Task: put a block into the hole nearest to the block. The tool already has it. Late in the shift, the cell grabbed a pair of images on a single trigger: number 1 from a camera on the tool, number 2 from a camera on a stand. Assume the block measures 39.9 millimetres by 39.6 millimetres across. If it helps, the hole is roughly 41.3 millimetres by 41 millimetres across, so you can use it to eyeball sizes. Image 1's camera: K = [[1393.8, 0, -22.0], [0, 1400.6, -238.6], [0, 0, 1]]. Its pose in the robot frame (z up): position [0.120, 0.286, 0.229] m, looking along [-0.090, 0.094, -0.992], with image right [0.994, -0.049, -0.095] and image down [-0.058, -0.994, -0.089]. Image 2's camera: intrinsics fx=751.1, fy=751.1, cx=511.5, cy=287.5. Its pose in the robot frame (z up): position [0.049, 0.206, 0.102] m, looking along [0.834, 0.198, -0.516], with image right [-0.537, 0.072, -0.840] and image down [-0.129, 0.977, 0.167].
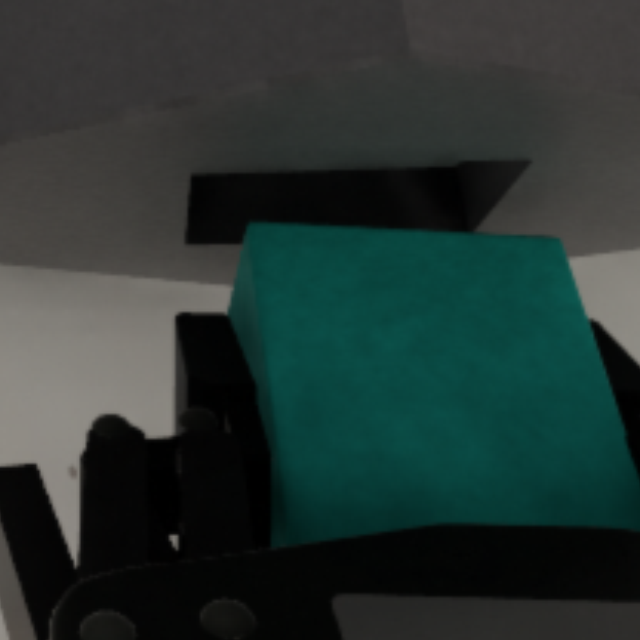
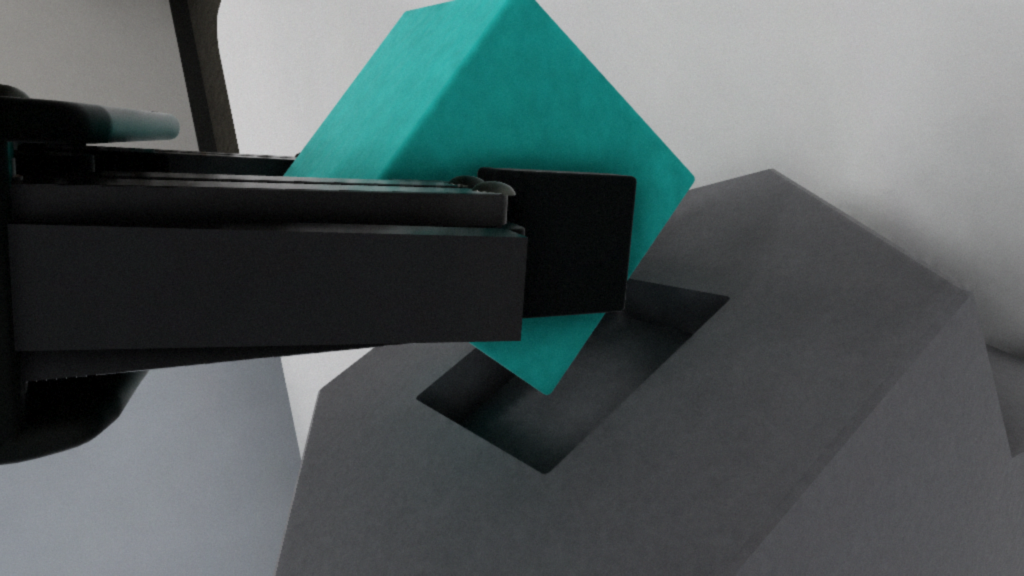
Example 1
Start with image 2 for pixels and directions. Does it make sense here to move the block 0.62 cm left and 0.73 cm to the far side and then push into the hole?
No. That move goes the wrong way. Swing the block's tail end 19° right and 11° to the far side, pivoting on its leading end. Roll it 7° counterclockwise, as seen from its tail end. Move the block 0.62 cm left and 0.73 cm to the near side. Then guide it straight in.

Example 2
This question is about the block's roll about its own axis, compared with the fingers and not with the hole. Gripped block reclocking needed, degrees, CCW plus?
+2°
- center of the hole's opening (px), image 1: (341, 206)
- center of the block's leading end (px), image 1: (374, 314)
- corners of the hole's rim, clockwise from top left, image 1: (191, 169), (534, 159), (469, 237), (184, 245)
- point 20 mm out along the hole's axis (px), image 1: (363, 367)
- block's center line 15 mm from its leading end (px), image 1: (396, 423)
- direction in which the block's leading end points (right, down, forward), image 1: [0.04, -0.60, 0.80]
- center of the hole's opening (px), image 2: (561, 351)
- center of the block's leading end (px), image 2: (555, 259)
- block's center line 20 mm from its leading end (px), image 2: (472, 189)
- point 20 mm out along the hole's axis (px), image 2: (509, 253)
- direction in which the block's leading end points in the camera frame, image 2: [0.67, 0.53, 0.52]
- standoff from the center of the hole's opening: 1.23 cm
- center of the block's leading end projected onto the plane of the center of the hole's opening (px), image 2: (583, 316)
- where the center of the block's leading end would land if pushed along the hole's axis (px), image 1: (361, 221)

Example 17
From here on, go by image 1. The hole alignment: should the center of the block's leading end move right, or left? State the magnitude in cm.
0.23 cm left

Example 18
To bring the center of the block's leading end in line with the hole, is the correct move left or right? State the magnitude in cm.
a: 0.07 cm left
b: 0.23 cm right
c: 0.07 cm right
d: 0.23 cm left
d
